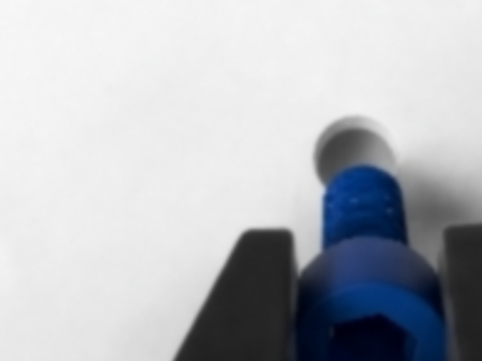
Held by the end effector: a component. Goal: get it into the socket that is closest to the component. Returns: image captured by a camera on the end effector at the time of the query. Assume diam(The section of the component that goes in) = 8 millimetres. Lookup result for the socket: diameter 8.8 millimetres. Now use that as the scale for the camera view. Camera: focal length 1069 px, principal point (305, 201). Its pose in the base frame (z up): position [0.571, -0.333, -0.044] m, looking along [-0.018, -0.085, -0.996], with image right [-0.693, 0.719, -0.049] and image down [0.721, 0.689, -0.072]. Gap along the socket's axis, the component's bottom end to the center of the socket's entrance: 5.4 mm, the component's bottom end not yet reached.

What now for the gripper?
Swing the component's back end 29 degrees up in the image, pivoting on its lower end. Move the component 1 mm left and 5 mm up in the image. Then push it straight in.

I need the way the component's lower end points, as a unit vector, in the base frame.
[-0.34, -0.35, -0.87]

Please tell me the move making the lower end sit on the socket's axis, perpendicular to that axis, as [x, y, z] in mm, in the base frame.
[-3.1, -3.8, 0.0]

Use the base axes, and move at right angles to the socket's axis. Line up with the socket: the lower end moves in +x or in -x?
-x

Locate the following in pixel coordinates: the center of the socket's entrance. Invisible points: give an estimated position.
(356, 157)

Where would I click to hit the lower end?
(362, 199)

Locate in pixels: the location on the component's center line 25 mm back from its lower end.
(370, 333)

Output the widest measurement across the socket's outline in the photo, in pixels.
84 px

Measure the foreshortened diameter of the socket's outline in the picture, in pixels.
83 px

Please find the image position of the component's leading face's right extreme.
(403, 199)

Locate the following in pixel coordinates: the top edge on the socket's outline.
(356, 115)

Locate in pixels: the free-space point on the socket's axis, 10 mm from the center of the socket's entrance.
(356, 145)

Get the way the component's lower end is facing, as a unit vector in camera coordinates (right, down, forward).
[0.03, -0.43, 0.90]

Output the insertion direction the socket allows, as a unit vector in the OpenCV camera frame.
[0.05, 0.07, 1.00]

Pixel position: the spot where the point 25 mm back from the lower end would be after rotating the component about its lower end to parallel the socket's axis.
(363, 176)

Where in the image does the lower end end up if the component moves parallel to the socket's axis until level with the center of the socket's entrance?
(362, 203)
